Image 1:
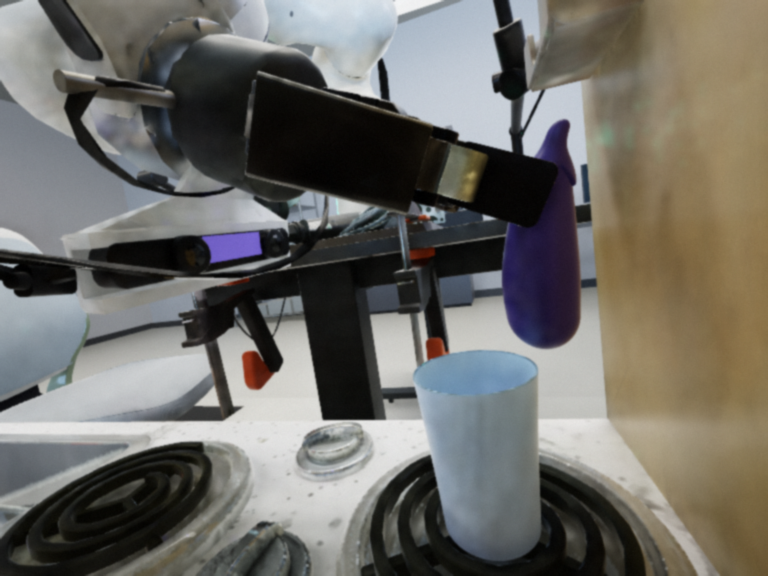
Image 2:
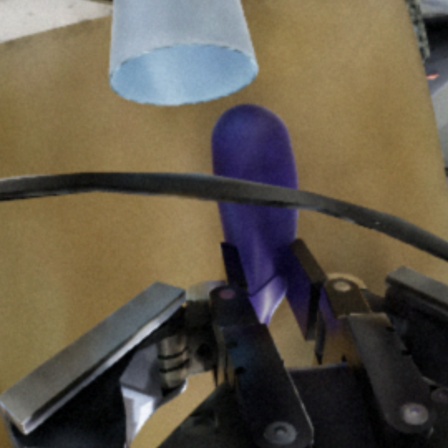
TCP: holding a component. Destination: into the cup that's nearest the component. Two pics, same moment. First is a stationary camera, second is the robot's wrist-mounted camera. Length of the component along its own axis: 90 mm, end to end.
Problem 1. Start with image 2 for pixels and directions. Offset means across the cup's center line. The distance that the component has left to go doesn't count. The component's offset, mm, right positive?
20 mm

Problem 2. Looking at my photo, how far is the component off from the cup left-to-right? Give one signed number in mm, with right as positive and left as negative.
+20 mm

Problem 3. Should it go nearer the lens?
Yes

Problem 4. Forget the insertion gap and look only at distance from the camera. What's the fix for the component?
Move it toward the camera.

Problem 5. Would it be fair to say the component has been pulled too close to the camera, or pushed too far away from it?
pushed

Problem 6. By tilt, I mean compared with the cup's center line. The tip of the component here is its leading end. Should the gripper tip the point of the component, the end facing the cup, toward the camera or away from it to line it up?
Away from it
